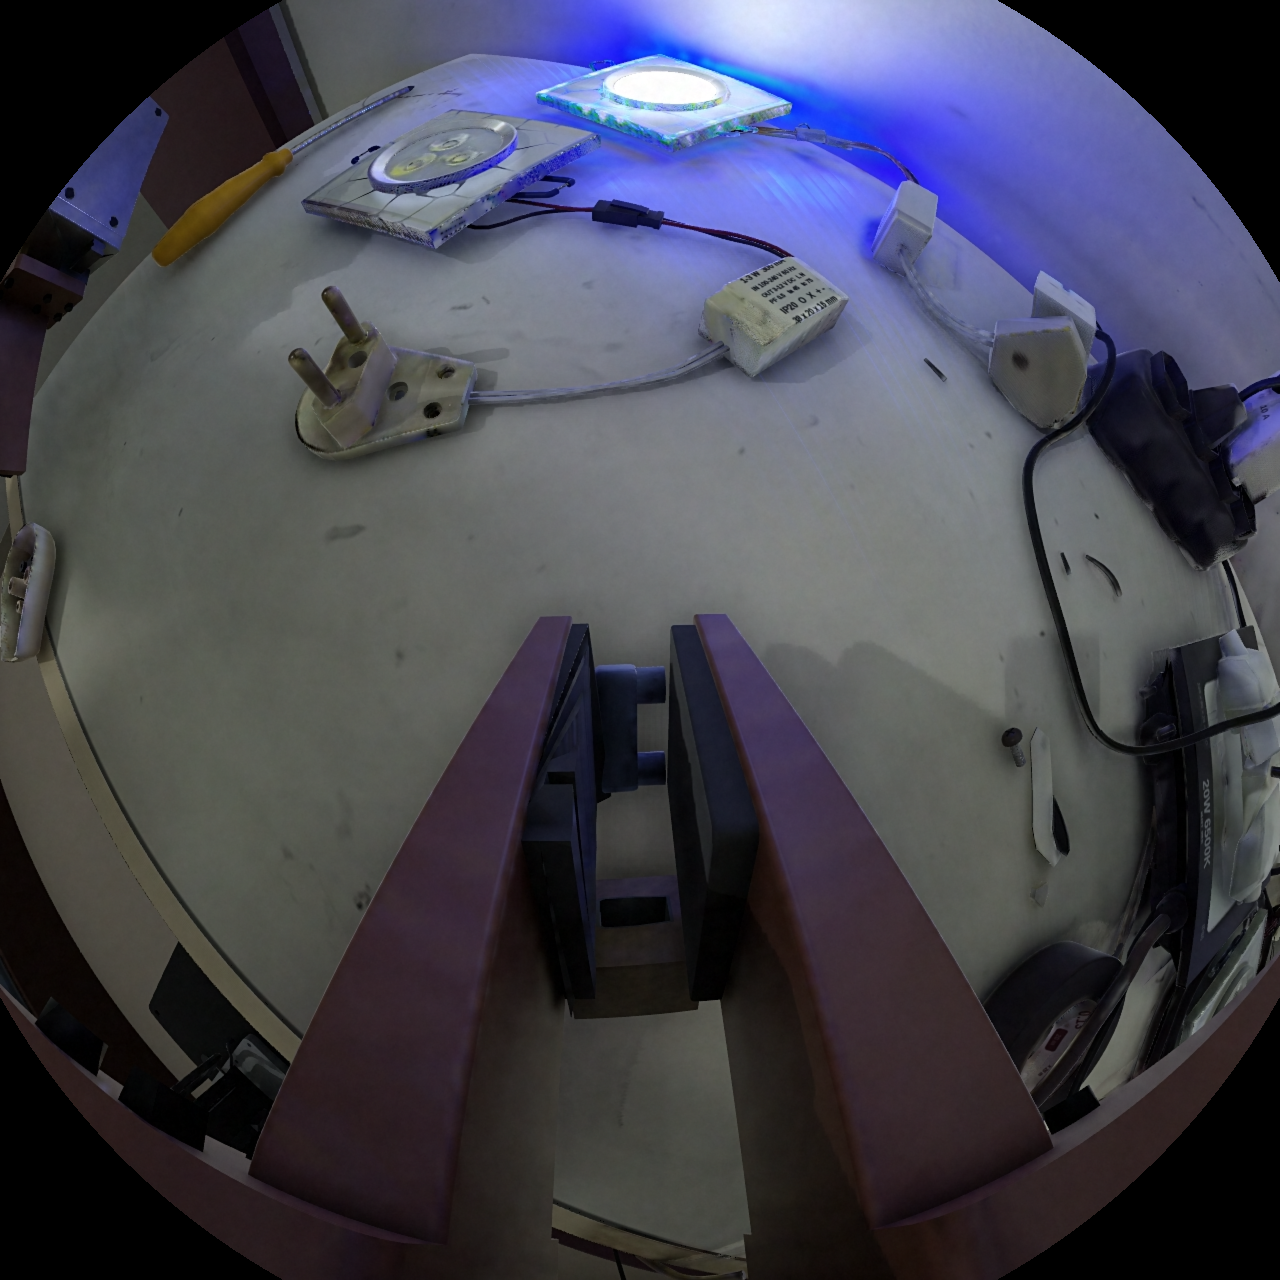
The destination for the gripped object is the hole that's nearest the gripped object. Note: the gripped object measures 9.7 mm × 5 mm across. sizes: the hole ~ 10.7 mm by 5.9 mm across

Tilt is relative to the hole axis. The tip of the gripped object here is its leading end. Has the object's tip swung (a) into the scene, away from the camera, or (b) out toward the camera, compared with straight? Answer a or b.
b

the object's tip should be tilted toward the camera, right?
no

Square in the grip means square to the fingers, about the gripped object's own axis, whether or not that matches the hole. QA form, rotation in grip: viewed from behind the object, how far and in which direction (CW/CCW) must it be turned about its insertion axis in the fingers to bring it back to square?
2.8° CW

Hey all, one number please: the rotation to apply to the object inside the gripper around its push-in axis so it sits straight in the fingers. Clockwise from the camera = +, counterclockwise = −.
2.8°

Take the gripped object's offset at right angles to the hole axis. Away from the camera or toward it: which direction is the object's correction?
Toward the camera.

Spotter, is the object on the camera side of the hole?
No
